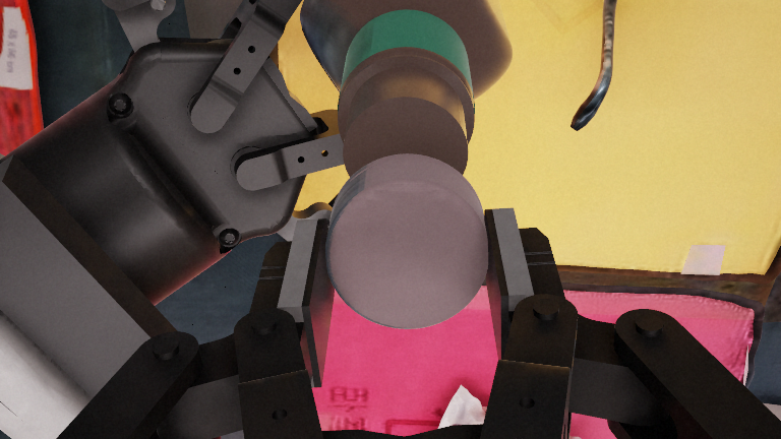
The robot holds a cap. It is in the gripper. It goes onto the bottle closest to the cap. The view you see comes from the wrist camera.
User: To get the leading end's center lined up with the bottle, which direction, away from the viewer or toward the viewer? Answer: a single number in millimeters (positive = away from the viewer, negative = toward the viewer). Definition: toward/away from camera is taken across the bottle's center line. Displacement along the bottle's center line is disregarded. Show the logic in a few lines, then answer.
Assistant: Leading end at x=407, y=226, bottle at x=405, y=155
Gap along the axis ≈ 6.9 mm
Pushed straight on, it lands at x=407, y=212
Its miss has a component of 57.6 px away from the viewer
Scale that way ≈ 3.39 px/mm
Offset = 57.6 / 3.39 = 17.0 mm
Answer: -17.0

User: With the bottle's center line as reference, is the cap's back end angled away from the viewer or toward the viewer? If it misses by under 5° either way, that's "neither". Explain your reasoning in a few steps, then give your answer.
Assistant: If it were straight, the cap would be seen about 32° from end-on
It's seen about 22° from end-on
Its back end leans 32 - 22 = 10° toward the viewer, so its leading end points away from the viewer
Answer: toward

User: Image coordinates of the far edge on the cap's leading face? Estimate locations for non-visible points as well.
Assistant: x=407, y=295

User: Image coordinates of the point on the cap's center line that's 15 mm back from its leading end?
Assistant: x=407, y=250

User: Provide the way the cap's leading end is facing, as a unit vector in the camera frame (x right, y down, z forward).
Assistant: [0.02, -0.37, 0.93]

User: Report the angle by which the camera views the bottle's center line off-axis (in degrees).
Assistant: 28°

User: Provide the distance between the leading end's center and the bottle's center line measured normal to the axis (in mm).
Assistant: 17.0 mm
